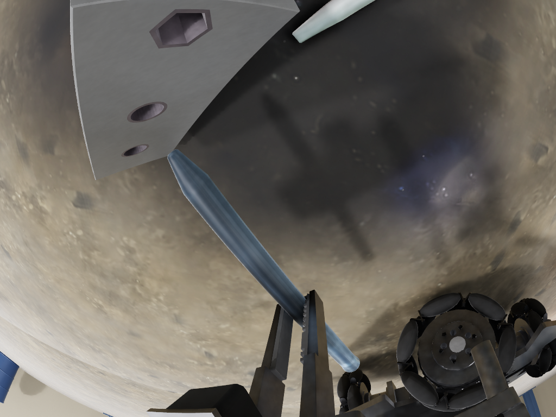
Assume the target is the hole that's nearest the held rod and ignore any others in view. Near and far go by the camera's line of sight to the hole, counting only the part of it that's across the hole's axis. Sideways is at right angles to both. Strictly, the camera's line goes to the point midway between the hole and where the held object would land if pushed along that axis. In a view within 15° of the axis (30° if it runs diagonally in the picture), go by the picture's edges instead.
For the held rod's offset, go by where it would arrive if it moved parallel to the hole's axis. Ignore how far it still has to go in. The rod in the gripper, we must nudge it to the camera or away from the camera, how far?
To the camera, 4.0 mm.

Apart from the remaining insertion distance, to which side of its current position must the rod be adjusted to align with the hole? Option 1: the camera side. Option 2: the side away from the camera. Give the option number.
1

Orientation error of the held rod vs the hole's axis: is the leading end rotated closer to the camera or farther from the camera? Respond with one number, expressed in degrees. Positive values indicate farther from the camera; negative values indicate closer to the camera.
-11

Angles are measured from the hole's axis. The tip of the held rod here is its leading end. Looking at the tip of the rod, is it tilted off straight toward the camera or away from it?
Toward

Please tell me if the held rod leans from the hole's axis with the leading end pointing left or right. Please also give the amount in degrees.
18 degrees left

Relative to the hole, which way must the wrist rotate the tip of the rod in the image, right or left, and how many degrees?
Right, 18 degrees

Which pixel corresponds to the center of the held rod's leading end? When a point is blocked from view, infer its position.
(171, 152)

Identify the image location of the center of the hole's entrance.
(147, 112)

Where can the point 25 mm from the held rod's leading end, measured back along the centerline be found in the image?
(202, 193)

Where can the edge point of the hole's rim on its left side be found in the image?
(130, 118)

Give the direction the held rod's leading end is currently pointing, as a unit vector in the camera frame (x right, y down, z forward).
[-0.53, -0.76, -0.38]

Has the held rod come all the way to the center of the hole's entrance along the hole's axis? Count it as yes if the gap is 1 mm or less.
No

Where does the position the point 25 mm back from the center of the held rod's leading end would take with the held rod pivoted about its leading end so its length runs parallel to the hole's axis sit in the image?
(189, 202)

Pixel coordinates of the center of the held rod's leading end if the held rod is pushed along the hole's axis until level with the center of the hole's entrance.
(158, 111)
